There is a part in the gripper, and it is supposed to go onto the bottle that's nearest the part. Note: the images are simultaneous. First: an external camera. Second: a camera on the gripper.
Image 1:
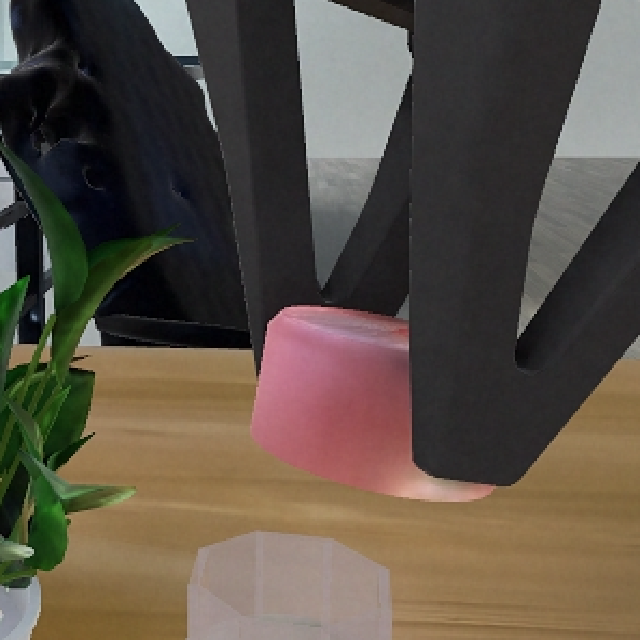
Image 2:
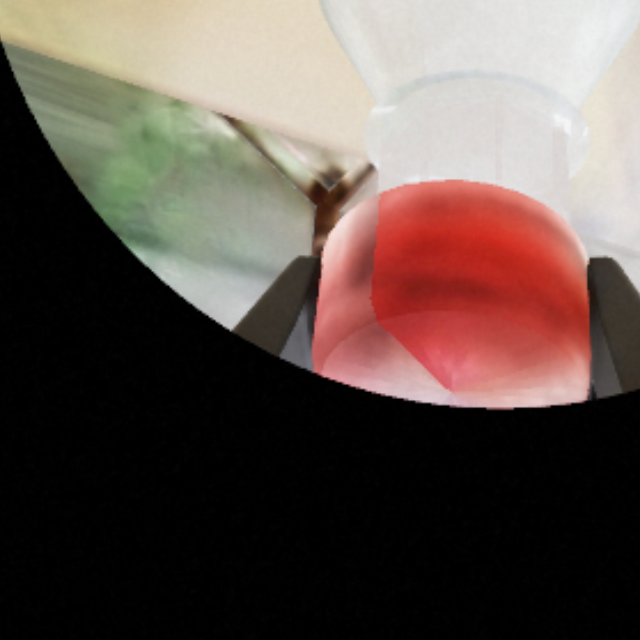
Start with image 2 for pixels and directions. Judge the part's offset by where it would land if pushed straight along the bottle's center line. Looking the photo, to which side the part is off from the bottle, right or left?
Left
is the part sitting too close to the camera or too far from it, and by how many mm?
too close to the camera, 13 mm
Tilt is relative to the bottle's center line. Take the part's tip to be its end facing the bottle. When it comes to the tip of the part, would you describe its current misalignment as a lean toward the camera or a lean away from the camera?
Away
